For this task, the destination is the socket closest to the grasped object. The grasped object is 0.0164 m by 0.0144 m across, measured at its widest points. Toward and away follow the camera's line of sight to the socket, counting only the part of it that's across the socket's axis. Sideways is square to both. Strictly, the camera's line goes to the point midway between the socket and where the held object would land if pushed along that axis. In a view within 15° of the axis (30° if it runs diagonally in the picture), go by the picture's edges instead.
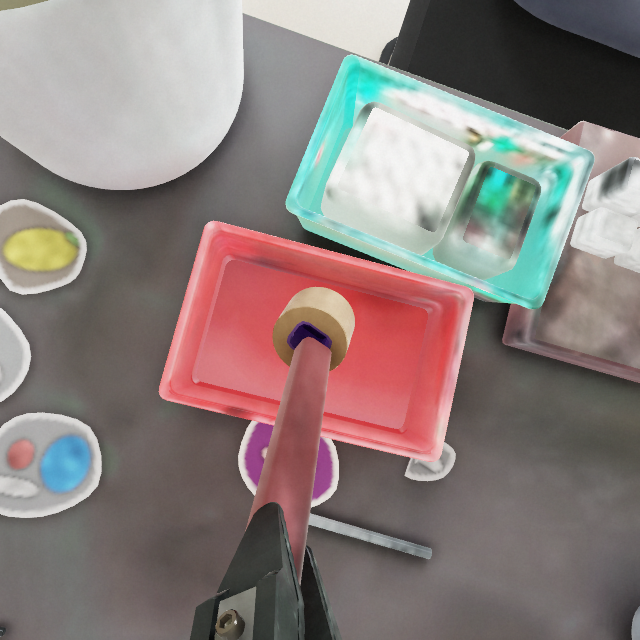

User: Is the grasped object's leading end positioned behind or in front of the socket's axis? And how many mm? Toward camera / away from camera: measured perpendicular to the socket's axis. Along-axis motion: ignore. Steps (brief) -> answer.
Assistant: Leading end at (312, 353), socket at (309, 342)
Gap along the axis ≈ 2.8 mm
Pushed straight in, it lands at (313, 350)
Its miss has a component of 5.8 px away from the viewer
Scale that way ≈ 1.74 px/mm
Offset = 5.8 / 1.74 = 3.3 mm
Answer: behind, 3.3 mm
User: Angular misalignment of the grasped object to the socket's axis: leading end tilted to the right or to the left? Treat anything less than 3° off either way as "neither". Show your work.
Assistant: Leading end at (312, 353)
50 mm back along its center line: (299, 418)
If it were straight, that would be at (285, 413)
The difference has a component of 14.4 px to the right
At about 2.52 px/mm, that's 14.4 / 2.52 = 5.7 mm
Its back end leans asin(5.7 / 50) = 7° that way, so its leading end points to the left
Answer: left
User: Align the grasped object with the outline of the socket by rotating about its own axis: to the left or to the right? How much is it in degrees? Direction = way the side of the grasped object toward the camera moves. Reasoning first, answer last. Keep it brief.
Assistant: Across its leading end, its midline runs from (298, 344) to (326, 362)
Matched to the socket, that would run from (298, 344) to (326, 361)
So it's rolled about 2° to the right
Answer: left, 2°
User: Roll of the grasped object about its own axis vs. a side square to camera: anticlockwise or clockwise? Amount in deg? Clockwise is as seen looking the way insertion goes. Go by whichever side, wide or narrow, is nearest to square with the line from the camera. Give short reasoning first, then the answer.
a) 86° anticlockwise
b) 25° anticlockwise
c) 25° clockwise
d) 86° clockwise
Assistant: Across its leading end, its midline runs from (298, 344) to (326, 362)
Square to the camera, that would run from (296, 349) to (328, 356)
So it's rolled about 25° clockwise
Answer: c
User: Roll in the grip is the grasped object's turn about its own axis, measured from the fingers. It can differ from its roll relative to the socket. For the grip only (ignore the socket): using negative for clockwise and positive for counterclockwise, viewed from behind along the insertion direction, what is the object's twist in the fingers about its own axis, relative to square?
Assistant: 28°
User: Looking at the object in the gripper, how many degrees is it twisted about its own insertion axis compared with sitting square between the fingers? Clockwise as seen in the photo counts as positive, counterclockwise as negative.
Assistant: -28°
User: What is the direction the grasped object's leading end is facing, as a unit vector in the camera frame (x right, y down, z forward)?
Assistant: [0.09, -0.45, 0.89]
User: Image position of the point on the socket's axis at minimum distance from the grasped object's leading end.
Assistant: (307, 344)
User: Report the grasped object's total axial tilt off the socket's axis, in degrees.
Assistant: 7°
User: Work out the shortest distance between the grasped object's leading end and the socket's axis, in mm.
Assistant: 5.0 mm
